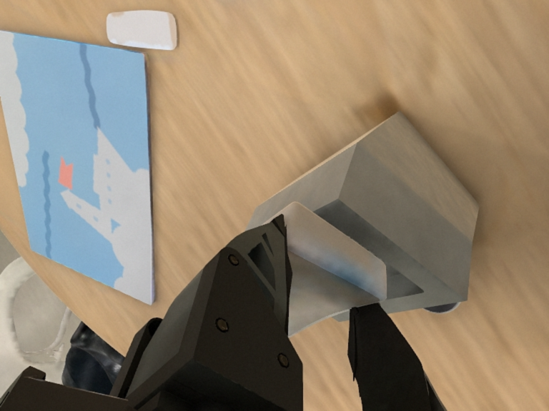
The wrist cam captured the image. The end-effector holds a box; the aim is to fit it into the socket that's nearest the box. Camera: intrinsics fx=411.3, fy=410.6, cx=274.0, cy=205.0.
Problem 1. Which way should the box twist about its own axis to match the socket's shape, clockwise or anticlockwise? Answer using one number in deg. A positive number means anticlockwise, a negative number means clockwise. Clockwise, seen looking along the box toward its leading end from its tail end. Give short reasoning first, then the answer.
Across its leading end, its midline runs from (251, 231) to (336, 289)
Matched to the socket, that would run from (251, 231) to (336, 289)
So it's rolled about 0°
Answer: 0
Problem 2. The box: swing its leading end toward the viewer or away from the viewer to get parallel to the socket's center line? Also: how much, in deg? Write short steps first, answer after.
Leading end at (295, 261)
10 mm back along its center line: (291, 278)
If it were straight, that would be at (288, 280)
The difference has a component of 1.8 px toward the viewer
At about 1.0 px/mm, that's 1.8 / 1.0 = 1.8 mm
Its tail end leans asin(1.8 / 10) = 10° that way, so its leading end points away from the viewer
Answer: 10 degrees toward
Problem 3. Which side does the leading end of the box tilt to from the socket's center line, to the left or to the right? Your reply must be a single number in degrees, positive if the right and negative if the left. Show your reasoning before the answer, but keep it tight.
Leading end at (295, 261)
10 mm back along its center line: (291, 278)
If it were straight, that would be at (288, 280)
The difference has a component of 2.7 px to the right
At about 2.28 px/mm, that's 2.7 / 2.28 = 1.2 mm
Its tail end leans asin(1.2 / 10) = 7° that way, so its leading end points to the left
Answer: -7
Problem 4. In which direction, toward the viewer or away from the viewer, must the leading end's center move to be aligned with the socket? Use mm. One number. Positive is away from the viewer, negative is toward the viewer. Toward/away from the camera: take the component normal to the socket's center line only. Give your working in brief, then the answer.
Leading end at (295, 261), socket at (341, 276)
Gap along the axis ≈ 15.4 mm
Pushed straight in, it lands at (305, 234)
Its miss has a component of 28.5 px toward the viewer
Scale that way ≈ 1.0 px/mm
Offset = 28.5 / 1.0 = 28.5 mm
Answer: 28.5
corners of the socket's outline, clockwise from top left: (269, 264), (347, 231), (426, 292), (337, 310)
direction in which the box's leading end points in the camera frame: [0.21, -0.67, 0.71]
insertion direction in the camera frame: [0.34, -0.76, 0.56]
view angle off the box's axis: 52 degrees
